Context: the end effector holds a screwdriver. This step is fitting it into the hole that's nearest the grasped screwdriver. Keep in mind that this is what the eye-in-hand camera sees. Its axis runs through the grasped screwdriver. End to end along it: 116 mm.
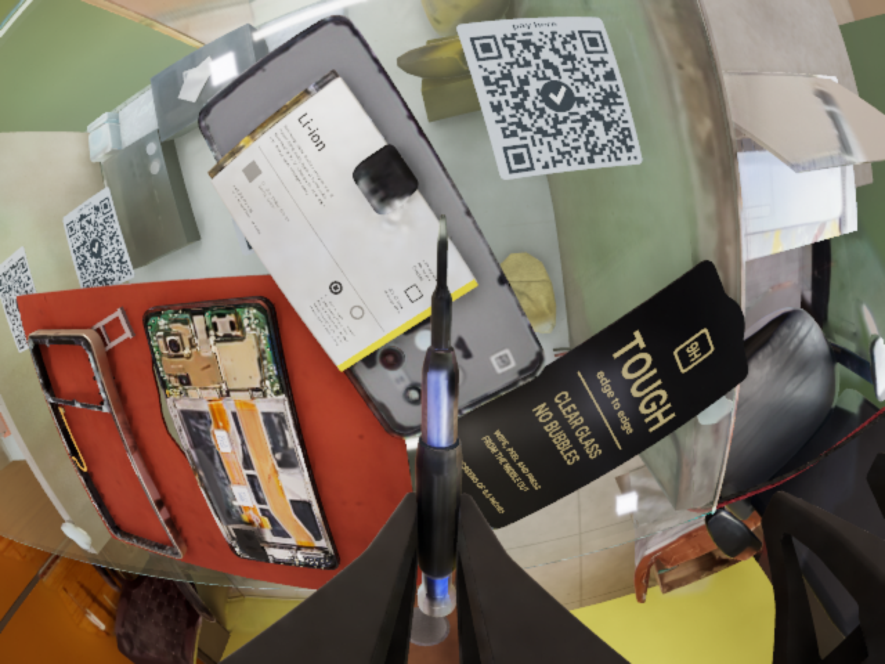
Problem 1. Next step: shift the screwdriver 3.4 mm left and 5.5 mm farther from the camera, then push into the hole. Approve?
Not yet. Tilt the screwdriver's tail end 3 degrees right, pivoting on its leading end. Then make that move, and slide it straight in.
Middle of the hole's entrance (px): [424, 625]
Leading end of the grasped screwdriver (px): [436, 603]
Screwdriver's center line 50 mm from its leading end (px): [438, 496]
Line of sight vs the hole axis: 29 degrees
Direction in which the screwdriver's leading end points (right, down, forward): [-0.01, 0.95, 0.32]
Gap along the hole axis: 27.3 mm
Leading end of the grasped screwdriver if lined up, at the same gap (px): [427, 589]
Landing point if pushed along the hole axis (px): [432, 638]
